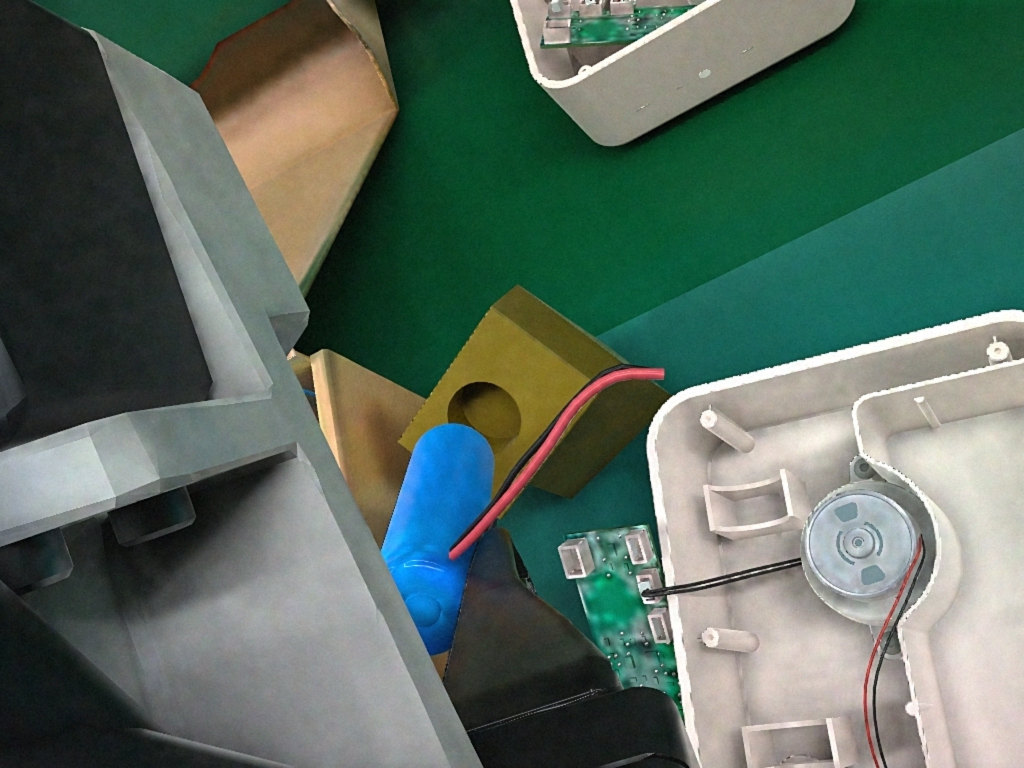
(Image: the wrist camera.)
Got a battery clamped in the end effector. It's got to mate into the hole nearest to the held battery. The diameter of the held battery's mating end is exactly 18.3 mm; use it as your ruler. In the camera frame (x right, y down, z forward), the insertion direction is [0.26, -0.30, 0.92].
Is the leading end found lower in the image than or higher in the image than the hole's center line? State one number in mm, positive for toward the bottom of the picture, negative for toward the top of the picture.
0

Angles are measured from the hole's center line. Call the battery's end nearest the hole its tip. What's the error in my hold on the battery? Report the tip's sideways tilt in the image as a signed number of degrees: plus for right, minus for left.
-13.8°
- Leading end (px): [453, 460]
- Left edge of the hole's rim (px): [447, 414]
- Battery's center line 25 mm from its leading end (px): [443, 507]
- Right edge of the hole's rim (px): [521, 421]
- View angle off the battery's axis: 22.0°
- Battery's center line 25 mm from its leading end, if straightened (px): [414, 507]
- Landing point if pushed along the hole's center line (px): [490, 417]
